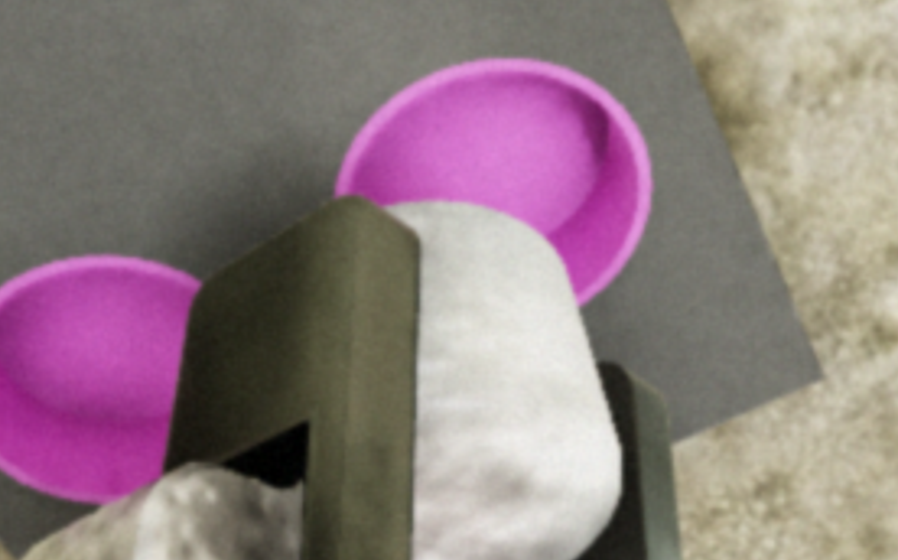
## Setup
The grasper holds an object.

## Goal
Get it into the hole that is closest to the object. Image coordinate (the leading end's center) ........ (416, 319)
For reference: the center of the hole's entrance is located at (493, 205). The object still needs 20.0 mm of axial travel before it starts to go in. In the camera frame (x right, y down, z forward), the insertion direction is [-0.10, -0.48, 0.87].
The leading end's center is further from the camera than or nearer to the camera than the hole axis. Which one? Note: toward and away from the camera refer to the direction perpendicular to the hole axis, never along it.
Nearer
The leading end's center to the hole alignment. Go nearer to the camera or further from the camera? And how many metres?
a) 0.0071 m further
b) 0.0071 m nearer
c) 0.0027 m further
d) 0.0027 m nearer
c
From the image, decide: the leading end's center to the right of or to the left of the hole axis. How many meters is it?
Left, 0.0101 m
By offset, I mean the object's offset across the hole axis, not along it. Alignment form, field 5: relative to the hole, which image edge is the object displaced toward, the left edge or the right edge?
Left edge
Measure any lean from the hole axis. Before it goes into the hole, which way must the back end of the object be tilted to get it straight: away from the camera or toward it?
The back end must be tilted 11° toward the camera.
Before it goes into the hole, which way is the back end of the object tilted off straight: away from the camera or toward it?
The back end is tilted 11° away from the camera.
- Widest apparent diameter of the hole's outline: 296 px
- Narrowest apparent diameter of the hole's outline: 250 px
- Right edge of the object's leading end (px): (569, 282)
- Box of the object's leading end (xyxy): [259, 201, 570, 422]
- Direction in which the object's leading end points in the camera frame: [-0.11, -0.63, 0.77]
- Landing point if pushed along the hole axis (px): (393, 208)
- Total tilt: 11°
